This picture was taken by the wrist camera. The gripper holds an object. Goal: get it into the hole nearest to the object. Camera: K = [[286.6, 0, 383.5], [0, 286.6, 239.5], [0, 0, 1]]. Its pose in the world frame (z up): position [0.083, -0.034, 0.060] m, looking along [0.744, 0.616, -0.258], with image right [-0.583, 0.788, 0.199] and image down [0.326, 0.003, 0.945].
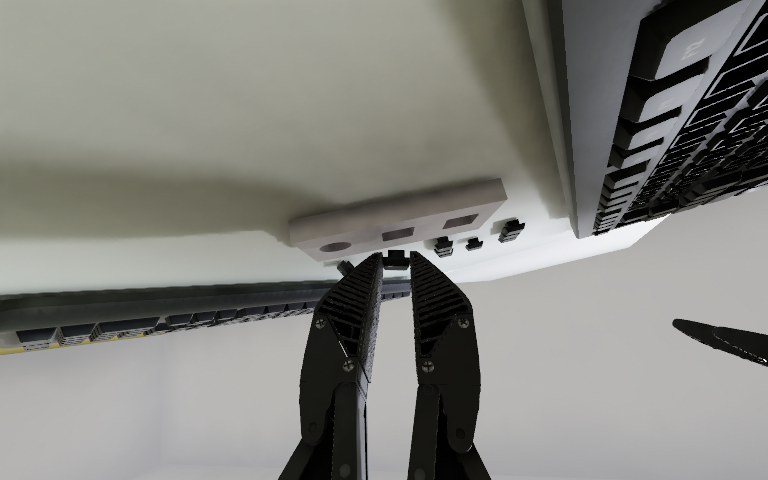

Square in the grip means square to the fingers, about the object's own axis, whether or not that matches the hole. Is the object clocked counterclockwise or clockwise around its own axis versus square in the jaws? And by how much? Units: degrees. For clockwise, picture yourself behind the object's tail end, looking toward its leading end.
Clockwise, 6.2°
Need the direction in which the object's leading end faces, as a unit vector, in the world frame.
[-0.10, 0.20, -0.97]
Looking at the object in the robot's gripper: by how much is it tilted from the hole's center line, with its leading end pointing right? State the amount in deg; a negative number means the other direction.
12.6
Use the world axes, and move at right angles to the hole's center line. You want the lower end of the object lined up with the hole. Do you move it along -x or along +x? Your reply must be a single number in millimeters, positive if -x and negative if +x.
3.6
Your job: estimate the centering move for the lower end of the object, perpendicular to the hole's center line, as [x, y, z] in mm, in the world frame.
[-3.6, 1.4, 0.0]
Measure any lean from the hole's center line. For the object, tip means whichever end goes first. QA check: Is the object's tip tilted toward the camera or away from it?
The tip is tilted 3.5° away from the camera.
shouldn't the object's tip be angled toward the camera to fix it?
yes
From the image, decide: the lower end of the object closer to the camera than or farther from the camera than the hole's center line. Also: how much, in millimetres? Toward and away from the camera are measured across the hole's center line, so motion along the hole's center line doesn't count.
Hard to tell from this view: somewhere between 7.0 mm closer and 4.0 mm farther. I'd look again from closer, or from another side.
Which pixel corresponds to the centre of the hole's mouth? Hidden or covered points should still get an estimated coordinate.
(398, 234)
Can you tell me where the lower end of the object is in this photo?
(396, 252)
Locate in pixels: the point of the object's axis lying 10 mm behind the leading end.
(396, 268)
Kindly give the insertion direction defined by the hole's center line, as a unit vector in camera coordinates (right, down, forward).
[-0.20, -0.95, 0.26]
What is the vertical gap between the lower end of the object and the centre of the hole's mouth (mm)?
10.2 mm
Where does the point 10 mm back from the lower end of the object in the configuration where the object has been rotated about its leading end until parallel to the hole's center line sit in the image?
(399, 267)
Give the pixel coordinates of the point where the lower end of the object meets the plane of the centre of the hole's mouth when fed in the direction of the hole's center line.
(392, 236)
